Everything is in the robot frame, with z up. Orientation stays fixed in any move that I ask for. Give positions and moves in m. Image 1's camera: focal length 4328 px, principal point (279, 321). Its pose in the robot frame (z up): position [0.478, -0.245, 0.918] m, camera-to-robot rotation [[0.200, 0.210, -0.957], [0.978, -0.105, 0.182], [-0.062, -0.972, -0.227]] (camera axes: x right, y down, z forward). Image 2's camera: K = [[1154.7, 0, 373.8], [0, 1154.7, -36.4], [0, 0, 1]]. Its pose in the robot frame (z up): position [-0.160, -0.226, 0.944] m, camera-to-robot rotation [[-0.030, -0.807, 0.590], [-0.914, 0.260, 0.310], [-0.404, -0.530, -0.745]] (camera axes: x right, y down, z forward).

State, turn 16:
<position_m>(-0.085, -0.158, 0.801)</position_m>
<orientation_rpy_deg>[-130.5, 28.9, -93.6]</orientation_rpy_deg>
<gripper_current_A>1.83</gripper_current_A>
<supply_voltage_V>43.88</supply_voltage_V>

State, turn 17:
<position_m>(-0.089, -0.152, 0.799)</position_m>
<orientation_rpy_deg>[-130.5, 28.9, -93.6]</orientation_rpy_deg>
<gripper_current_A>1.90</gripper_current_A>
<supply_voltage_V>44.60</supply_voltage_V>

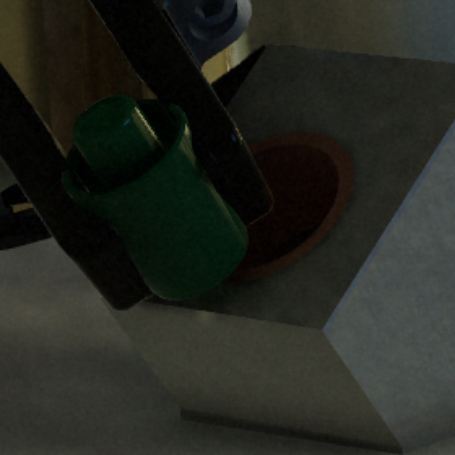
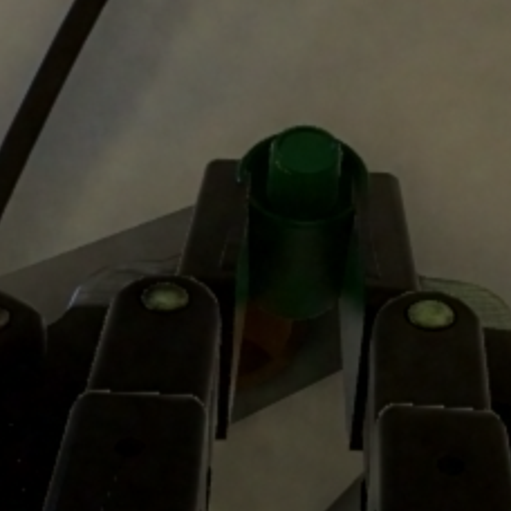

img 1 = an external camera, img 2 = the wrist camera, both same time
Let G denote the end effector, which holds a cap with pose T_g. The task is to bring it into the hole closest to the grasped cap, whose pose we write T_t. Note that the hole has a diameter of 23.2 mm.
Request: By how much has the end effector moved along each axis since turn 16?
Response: (-0.004, 0.006, -0.002)

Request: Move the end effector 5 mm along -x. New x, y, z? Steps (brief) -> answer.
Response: Now at (-0.089, -0.152, 0.799)
Move by (-0.005, 0.000, 0.000)
x: -0.089 - 0.005 = -0.094
y: -0.152 + 0.000 = -0.152
z: 0.799 + 0.000 = 0.799
Answer: (-0.094, -0.152, 0.799)

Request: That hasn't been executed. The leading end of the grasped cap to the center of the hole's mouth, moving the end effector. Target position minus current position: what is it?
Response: (-0.006, 0.010, 0.005)
